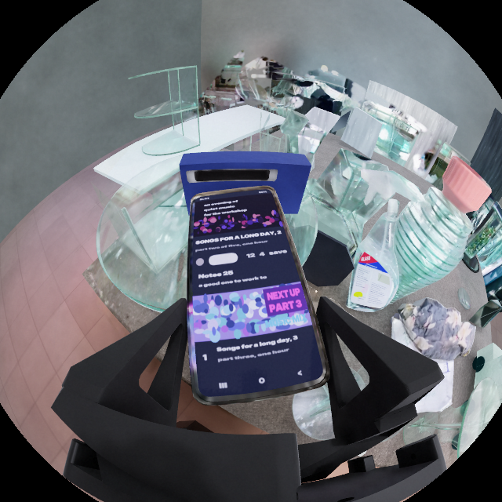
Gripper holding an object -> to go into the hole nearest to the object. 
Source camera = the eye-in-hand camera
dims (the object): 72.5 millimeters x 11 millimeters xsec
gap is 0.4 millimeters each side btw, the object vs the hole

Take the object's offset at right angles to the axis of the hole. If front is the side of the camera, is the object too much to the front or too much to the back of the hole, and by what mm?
Too much to the back, 2.5 mm.
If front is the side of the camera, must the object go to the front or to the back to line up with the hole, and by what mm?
To the front, 2.5 mm.
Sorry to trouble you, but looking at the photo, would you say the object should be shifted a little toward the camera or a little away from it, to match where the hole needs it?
toward
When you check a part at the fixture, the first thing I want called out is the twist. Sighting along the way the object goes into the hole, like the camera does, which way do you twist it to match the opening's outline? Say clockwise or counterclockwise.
clockwise
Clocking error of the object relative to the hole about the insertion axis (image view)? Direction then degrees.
CCW 4 deg
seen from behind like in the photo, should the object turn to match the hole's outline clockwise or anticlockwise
clockwise
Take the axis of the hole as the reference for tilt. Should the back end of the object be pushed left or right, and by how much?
Left, 3°
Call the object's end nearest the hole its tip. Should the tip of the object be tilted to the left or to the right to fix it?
The tip should be tilted to the right.
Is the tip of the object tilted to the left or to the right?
The tip is tilted to the left.
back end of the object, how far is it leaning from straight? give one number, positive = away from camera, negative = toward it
+2°
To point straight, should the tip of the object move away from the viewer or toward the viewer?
away
